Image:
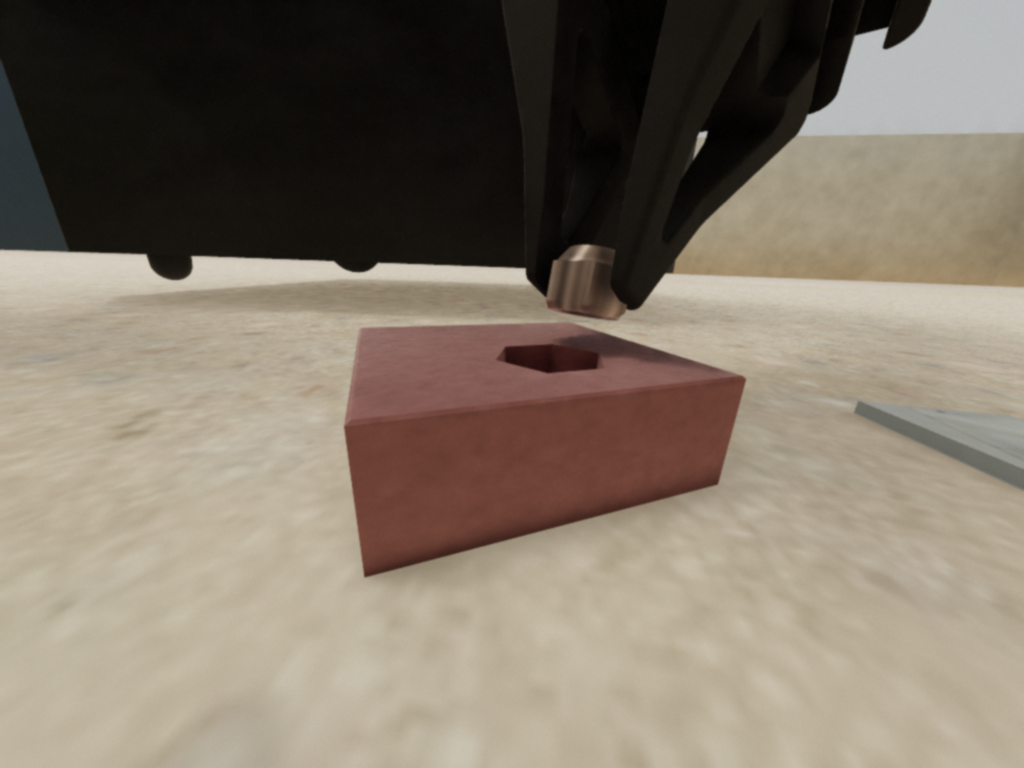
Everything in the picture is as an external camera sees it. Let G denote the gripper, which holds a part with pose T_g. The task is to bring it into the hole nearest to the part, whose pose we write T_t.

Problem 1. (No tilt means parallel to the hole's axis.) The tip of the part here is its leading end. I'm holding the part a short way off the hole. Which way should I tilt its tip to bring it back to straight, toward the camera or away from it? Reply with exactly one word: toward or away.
away
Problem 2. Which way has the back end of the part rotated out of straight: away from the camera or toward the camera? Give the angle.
Away from the camera, 10°
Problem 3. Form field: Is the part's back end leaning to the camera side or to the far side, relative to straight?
The back end leans 10° to the far side.
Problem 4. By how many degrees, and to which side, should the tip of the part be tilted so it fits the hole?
6° to the right
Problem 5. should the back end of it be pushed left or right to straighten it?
left
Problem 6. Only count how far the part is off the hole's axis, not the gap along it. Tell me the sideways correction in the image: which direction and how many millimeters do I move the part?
Left, 6.8 mm
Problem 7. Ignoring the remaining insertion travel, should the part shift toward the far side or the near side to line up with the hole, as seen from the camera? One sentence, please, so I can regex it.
It should shift toward the near side.
